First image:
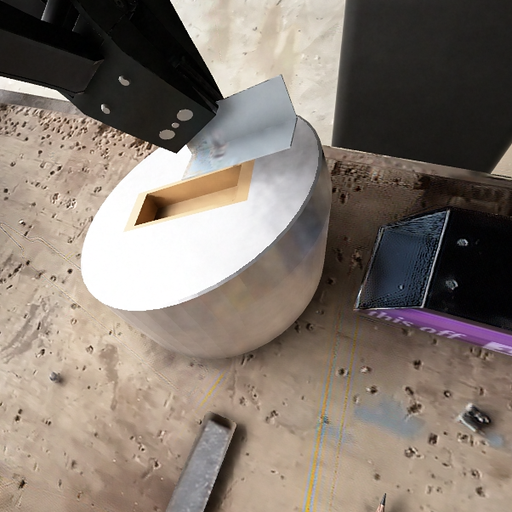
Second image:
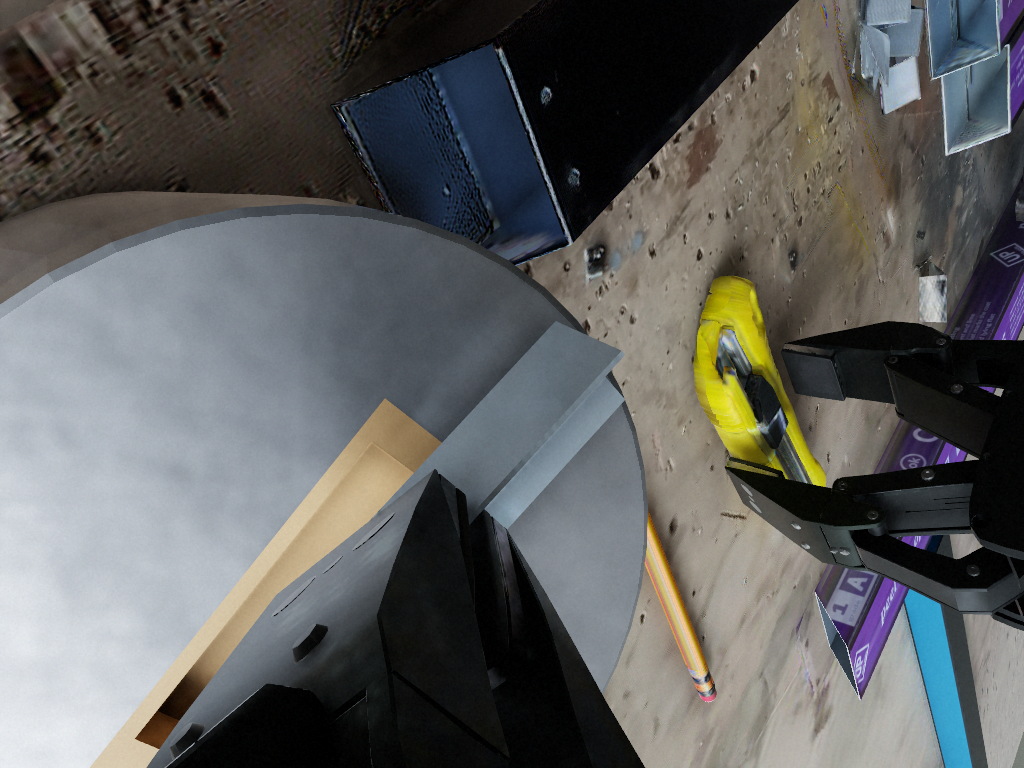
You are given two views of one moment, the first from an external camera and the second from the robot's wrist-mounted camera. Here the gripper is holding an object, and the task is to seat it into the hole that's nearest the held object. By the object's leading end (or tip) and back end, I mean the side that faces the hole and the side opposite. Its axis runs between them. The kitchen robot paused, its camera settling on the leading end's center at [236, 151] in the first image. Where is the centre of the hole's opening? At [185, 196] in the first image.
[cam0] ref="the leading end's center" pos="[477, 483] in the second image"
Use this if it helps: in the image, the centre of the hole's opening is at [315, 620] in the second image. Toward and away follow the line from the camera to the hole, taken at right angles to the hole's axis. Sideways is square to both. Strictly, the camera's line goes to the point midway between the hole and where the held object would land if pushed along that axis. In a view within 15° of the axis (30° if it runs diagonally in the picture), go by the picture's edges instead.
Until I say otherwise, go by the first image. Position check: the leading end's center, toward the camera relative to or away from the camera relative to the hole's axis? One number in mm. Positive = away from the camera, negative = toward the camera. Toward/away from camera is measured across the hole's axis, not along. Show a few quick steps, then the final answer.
The first image: leading end at [236, 151], hole at [185, 196]
The second image: leading end at [477, 483], hole at [315, 620]
Let g be the gap along the axis, d the offset away from the first image's camera, and s the offset to the right in the first image
s ≈ 27.5 mm
In the first image it looks 2.7 mm out along the axis: 0.86 g + 0.5 d - 0.05 s = 2.7
In the second image it looks 27.7 mm across the axis (right is positive): -0.81 d + 0.58 s = 27.7
Solving: g = 13.2 mm, d = -14.5 mm
Answer: -14.5

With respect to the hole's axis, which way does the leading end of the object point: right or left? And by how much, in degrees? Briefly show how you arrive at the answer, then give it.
Leading end at [236, 151]
10 mm back along its center line: [224, 129]
If it were straight, that would be at [225, 129]
The difference has a component of 0.7 px left
At about 2.77 px/mm, that's 0.7 / 2.77 = 0.3 mm
Its back end leans asin(0.3 / 10) = 2° that way, so its leading end points right
Answer: right, 2 deg

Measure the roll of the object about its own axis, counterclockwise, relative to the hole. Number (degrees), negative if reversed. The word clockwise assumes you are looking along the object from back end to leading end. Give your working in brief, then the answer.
Across its leading end, its midline runs from [187, 167] to [294, 132]
Matched to the hole, that would run from [186, 170] to [294, 129]
So it's rolled about 4° clockwise
Answer: -4

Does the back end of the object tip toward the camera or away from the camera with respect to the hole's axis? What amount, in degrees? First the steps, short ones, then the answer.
If it were straight, the object would be seen about 61° from end-on
It's seen about 63° from end-on
Its back end leans 63 - 61 = 2° away from the camera, so its leading end points toward the camera
Answer: away, 2 deg

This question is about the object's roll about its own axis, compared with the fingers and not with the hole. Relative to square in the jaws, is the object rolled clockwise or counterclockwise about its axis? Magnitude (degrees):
0 deg
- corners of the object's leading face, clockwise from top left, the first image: [193, 154], [297, 118], [290, 147], [182, 180]
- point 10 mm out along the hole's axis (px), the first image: [174, 179]
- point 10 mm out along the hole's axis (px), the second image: [334, 655]
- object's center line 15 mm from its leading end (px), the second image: [524, 527]
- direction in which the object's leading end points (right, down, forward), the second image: [-0.43, -0.27, 0.86]
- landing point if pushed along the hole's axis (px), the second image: [441, 453]
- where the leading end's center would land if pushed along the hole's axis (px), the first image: [248, 177]

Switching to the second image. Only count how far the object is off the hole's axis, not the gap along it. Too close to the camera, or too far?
Too close.

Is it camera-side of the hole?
Yes.
